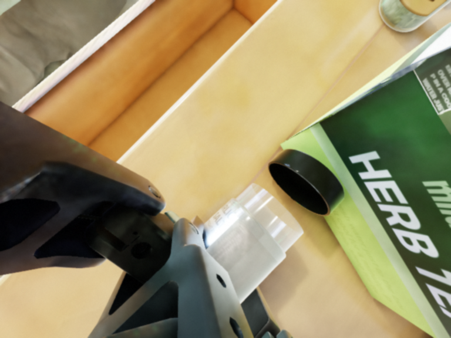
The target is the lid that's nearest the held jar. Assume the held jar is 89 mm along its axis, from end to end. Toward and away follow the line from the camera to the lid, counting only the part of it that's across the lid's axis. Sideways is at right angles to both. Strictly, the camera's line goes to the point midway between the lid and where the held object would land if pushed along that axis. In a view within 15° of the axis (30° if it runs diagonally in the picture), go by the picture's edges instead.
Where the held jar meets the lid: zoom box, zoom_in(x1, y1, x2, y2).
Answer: zoom_in(200, 130, 380, 310)
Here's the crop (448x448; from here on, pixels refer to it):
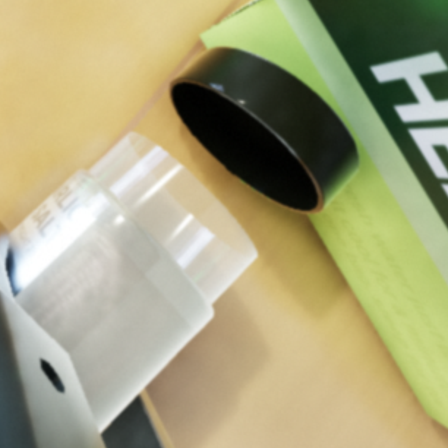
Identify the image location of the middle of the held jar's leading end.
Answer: x=186, y=192
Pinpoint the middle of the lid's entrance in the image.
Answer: x=235, y=145
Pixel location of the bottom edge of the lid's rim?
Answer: x=310, y=211
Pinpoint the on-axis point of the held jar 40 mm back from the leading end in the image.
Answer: x=63, y=313
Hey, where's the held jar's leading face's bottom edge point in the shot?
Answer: x=253, y=258
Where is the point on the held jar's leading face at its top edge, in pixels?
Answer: x=128, y=135
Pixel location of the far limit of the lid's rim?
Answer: x=219, y=161
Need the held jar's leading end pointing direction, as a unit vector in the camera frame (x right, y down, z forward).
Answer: [0.74, -0.66, 0.12]
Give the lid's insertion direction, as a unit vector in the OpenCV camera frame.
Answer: [0.74, -0.67, 0.12]
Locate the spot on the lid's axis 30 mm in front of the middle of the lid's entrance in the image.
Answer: x=150, y=230
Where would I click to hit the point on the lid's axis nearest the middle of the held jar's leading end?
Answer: x=186, y=194
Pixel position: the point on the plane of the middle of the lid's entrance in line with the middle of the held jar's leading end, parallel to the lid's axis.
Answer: x=236, y=142
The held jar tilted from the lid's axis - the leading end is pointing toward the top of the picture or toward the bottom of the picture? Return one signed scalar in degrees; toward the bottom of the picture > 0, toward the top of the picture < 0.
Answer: 0
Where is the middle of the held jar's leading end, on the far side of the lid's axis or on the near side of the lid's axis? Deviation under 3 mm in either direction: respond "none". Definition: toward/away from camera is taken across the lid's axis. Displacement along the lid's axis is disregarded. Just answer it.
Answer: none
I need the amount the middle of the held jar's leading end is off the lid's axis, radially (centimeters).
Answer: 0.2 cm
